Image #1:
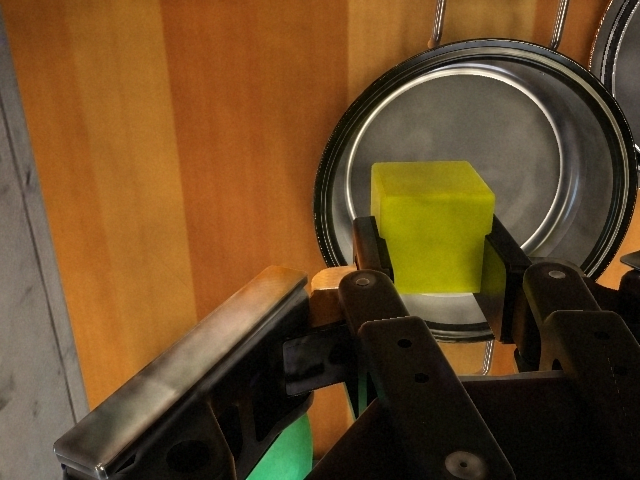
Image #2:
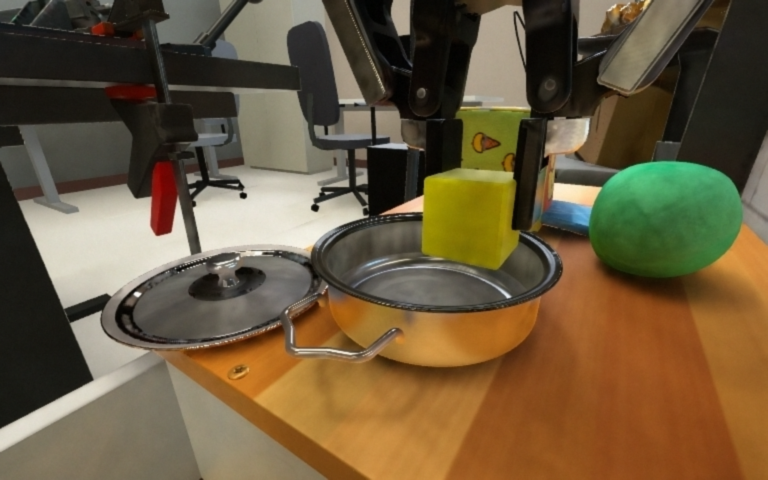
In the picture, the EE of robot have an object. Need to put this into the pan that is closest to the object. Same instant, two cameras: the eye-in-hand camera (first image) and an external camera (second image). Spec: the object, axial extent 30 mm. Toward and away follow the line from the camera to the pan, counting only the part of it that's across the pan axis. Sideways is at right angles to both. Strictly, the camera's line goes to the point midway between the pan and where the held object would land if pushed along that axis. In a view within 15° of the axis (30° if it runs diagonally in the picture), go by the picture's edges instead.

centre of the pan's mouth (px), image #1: [473, 207]
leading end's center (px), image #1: [417, 206]
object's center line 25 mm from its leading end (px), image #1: [432, 240]
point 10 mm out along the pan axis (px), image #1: [481, 219]
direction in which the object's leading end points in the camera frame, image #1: [-0.01, -0.42, 0.91]
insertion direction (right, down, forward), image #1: [0.01, -0.40, 0.92]
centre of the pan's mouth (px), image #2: [431, 245]
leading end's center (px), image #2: [470, 250]
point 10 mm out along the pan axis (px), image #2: [431, 223]
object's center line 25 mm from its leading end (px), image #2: [476, 187]
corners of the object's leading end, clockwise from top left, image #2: [420, 254], [450, 234], [518, 246], [497, 272]
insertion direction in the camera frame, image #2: [0.01, 0.93, 0.36]
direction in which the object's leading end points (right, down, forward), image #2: [0.01, 0.94, 0.33]
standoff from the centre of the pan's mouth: 2 mm
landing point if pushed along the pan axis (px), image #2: [470, 255]
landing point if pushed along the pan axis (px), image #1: [416, 203]
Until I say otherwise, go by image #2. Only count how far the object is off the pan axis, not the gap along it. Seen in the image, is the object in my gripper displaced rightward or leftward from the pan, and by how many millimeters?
Rightward, 16 mm
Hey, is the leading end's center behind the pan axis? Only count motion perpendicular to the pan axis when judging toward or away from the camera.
no
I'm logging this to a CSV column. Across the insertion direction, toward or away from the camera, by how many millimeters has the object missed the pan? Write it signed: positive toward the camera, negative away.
8
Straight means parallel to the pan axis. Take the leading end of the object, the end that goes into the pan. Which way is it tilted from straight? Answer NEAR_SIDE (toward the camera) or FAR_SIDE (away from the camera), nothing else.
NEAR_SIDE
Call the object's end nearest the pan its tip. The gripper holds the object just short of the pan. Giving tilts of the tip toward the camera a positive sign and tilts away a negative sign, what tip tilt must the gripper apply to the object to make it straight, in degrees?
-2°
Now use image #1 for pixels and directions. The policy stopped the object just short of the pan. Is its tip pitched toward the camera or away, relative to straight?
Its tip is pitched toward the camera.
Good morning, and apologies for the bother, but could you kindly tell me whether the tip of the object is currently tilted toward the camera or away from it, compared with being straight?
Toward
